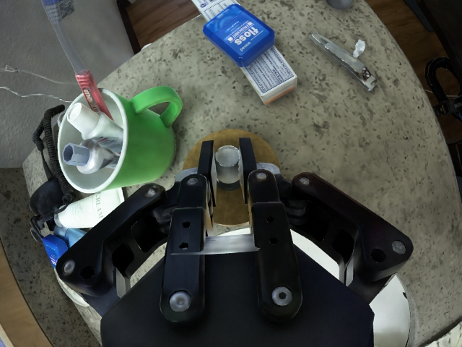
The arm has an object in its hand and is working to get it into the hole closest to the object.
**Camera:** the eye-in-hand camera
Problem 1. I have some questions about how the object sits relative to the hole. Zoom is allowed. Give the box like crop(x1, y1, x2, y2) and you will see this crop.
crop(180, 140, 280, 240)
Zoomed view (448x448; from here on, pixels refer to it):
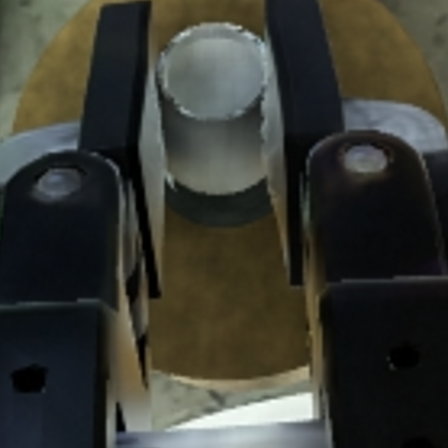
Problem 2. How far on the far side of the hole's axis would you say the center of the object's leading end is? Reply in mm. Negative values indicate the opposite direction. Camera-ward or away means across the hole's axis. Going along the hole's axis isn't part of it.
-1
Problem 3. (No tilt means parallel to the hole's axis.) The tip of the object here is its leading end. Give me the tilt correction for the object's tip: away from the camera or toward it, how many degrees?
Away from the camera, 9°
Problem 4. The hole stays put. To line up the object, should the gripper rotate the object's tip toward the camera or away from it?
Rotate the tip 9° away from the camera.
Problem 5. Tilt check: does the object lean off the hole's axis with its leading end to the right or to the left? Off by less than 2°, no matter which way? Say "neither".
left
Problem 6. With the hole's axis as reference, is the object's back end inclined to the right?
yes
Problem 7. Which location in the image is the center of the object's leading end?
(220, 138)
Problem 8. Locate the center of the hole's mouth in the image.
(225, 150)
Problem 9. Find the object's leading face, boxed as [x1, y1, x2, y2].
[157, 83, 283, 196]
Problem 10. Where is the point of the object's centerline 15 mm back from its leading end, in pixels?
(214, 86)
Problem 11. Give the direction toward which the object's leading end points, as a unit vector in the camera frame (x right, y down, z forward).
[0.04, 0.44, 0.89]
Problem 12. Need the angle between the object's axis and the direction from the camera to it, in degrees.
27°
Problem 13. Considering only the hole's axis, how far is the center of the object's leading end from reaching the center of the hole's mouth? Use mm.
9 mm
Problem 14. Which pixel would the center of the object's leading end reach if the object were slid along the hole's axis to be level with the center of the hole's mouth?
(225, 155)
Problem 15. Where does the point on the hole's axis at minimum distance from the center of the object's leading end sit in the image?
(220, 134)
